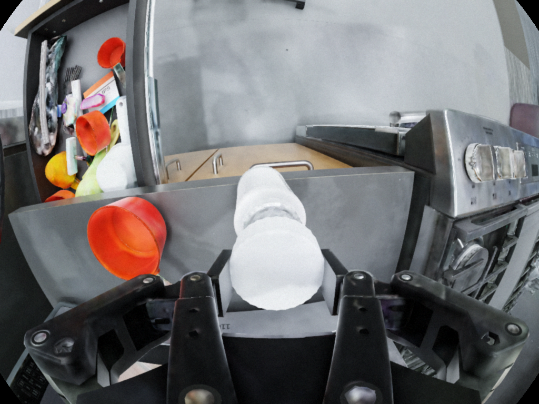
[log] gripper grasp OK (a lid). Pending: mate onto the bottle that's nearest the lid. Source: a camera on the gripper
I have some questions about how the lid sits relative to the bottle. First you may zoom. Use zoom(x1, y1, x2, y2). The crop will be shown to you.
zoom(190, 150, 350, 310)
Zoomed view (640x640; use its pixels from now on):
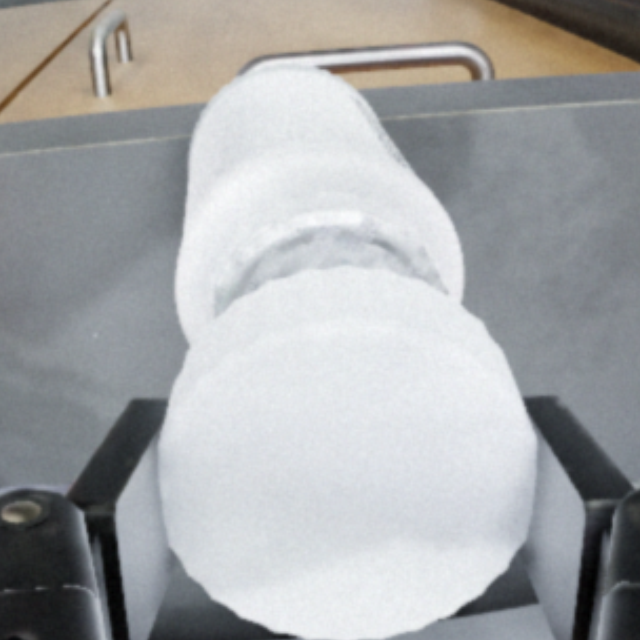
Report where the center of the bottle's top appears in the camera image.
(332, 329)
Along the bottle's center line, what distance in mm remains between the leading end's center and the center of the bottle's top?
21.9 mm
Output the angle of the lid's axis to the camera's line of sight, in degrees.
29°
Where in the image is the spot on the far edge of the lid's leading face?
(377, 566)
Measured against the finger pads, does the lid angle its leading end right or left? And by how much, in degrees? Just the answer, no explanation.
left, 1°
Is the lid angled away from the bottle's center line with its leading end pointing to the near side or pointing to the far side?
far side
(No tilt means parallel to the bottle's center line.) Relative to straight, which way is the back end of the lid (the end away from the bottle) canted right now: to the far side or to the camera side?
Camera side
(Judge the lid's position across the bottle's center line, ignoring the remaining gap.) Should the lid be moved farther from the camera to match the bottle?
No
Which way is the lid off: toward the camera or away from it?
Away from the camera, 5.1 mm.
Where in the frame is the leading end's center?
(344, 431)
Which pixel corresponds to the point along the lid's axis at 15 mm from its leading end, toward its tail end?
(347, 485)
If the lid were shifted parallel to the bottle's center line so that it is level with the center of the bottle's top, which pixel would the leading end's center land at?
(327, 357)
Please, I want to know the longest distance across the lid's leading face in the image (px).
347 px
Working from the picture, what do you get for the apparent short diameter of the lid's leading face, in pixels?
302 px
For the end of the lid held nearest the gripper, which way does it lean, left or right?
left
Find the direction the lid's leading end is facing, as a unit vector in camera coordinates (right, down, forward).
[0.00, -0.25, 0.97]
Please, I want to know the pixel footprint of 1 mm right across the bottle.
6.1
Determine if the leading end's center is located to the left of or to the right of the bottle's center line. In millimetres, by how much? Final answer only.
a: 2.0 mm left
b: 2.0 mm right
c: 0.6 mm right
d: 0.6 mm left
a
